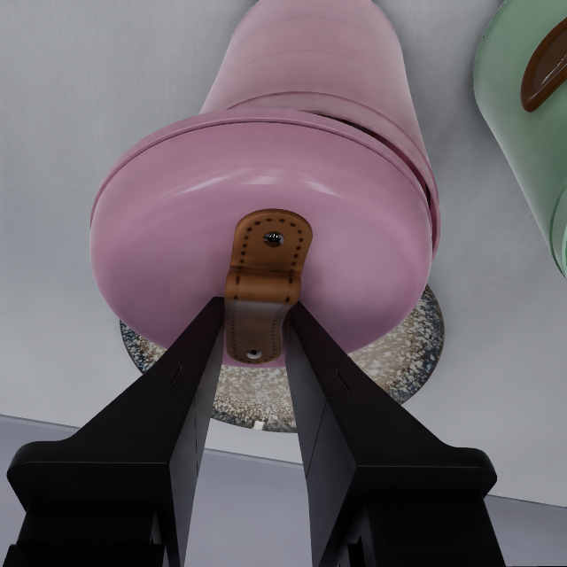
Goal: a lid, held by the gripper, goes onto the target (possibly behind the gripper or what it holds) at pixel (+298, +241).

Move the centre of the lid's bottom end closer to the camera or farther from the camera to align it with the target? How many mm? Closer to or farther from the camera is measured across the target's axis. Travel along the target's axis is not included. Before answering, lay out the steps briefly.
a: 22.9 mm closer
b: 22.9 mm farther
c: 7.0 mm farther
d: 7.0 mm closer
Leading end at [263, 247], target at [298, 241]
Gap along the axis ≈ 14.7 mm
Pushed straight on, it lands at [267, 222]
Its miss has a component of 15.0 px closer to the camera
Scale that way ≈ 2.15 px/mm
Offset = 15.0 / 2.15 = 7.0 mm
So: c
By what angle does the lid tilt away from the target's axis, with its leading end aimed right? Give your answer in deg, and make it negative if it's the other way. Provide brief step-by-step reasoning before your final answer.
Leading end at [263, 247]
30 mm back along its center line: [262, 321]
If it were straight, that would be at [252, 310]
The difference has a component of 10.6 px right
At about 3.26 px/mm, that's 10.6 / 3.26 = 3.3 mm
Its back end leans asin(3.3 / 30) = 6° that way, so its leading end points left
So: -6
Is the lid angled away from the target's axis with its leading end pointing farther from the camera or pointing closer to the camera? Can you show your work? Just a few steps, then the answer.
If it were straight, the lid would be seen about 39° from end-on
It's seen about 50° from end-on
Its back end leans 50 - 39 = 11° farther from the camera, so its leading end points closer to the camera
So: closer
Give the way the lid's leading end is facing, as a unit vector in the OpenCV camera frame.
[-0.01, -0.81, 0.58]
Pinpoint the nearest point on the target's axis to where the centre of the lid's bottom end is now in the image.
[296, 267]
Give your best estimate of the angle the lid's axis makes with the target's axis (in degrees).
12
